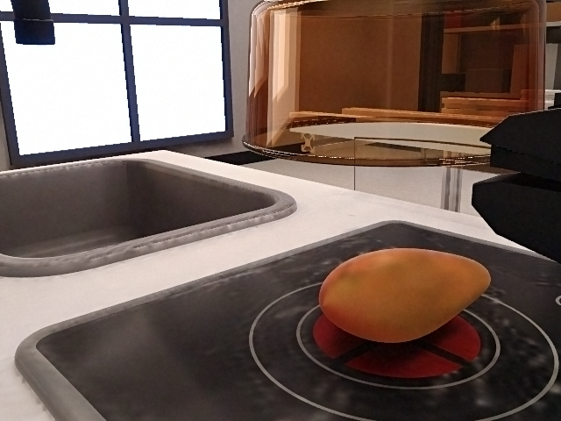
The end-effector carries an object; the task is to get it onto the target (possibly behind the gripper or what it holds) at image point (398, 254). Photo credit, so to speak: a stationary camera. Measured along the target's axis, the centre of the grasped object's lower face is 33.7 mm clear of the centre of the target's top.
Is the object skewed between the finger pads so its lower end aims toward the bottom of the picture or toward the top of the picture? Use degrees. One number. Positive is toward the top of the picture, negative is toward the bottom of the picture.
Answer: -89.9

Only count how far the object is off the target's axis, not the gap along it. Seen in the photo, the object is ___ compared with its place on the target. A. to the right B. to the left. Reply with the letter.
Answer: B

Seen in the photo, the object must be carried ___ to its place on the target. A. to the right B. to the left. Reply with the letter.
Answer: A

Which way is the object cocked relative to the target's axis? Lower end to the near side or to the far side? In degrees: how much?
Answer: 0.5° to the far side

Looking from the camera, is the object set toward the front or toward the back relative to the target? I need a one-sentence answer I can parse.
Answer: It is set toward the back.

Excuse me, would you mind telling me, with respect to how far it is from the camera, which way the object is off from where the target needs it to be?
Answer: Too far from the camera

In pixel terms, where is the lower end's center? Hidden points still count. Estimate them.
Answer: [387, 138]

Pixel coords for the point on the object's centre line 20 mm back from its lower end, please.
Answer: [389, 68]

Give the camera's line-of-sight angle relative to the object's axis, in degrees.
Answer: 81.5

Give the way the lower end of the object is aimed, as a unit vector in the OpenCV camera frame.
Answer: [0.03, 0.96, 0.27]

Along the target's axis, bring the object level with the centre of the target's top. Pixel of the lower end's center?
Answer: [383, 247]

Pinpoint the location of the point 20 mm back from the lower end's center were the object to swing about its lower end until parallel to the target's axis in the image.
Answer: [389, 68]
